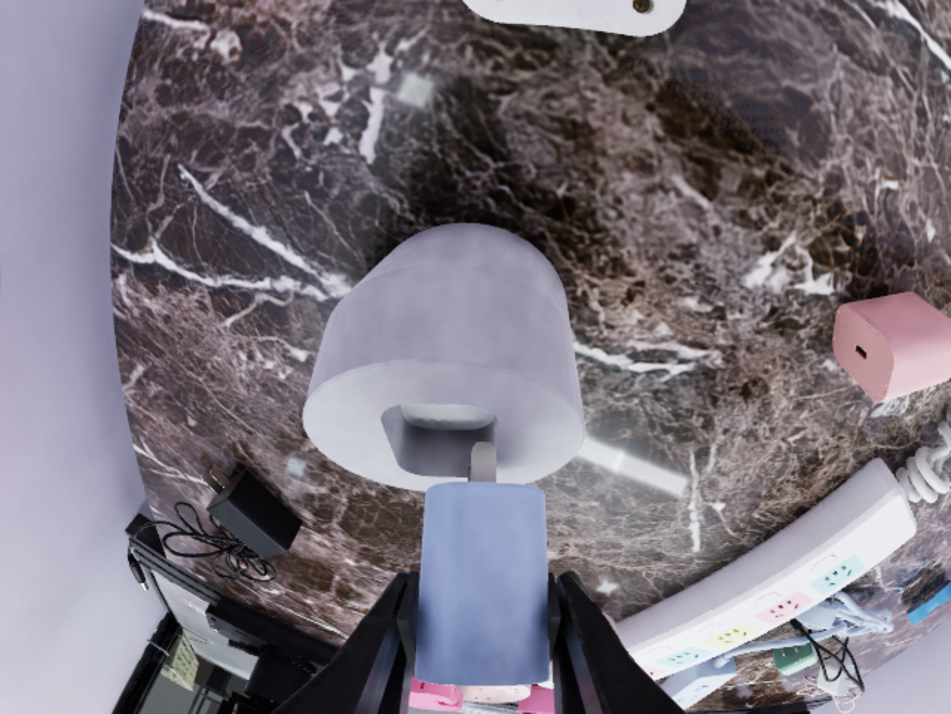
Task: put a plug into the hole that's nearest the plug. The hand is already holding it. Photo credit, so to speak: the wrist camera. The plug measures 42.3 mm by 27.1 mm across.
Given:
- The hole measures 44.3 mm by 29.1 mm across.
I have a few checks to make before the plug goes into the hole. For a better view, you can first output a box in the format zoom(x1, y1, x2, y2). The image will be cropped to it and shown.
zoom(250, 244, 720, 714)
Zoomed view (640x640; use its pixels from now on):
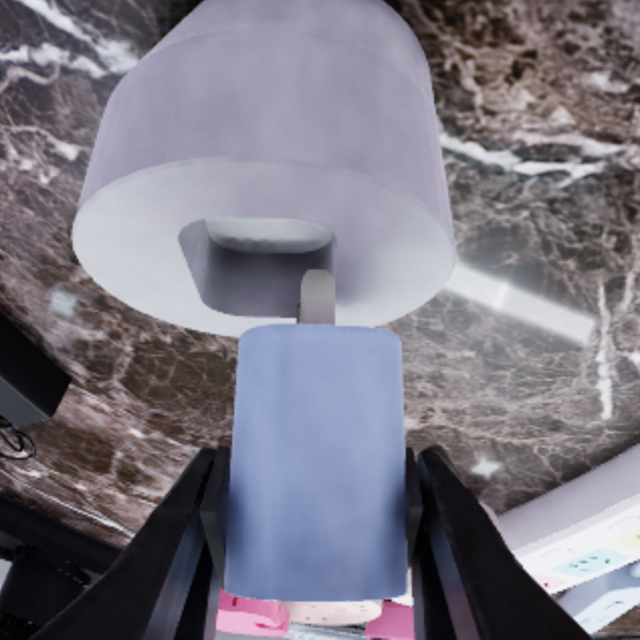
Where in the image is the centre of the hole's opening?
[262, 276]
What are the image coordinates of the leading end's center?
[314, 284]
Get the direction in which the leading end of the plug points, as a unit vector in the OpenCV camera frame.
[0.02, -0.80, 0.59]
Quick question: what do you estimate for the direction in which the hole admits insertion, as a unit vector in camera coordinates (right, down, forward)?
[0.01, -0.79, 0.61]
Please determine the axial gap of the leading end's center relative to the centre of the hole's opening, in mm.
1 mm
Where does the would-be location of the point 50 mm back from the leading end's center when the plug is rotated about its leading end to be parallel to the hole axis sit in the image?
[312, 543]
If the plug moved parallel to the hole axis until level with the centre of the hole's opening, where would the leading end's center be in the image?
[314, 277]
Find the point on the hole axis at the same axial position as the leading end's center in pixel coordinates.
[262, 282]
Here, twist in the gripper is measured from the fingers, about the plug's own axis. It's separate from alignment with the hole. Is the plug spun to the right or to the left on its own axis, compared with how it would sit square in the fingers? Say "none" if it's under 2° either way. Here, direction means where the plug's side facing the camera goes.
right
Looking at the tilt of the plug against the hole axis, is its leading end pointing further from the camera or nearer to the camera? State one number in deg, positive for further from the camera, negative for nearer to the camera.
-1
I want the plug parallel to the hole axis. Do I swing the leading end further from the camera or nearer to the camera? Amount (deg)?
further, 1°
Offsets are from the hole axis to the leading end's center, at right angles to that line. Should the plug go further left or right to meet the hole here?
left
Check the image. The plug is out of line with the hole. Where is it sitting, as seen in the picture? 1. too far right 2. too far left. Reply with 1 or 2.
1
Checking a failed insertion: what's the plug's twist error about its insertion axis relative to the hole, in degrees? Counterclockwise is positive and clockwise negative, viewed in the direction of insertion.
-5°
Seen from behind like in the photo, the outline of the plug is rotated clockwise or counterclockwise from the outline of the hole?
clockwise
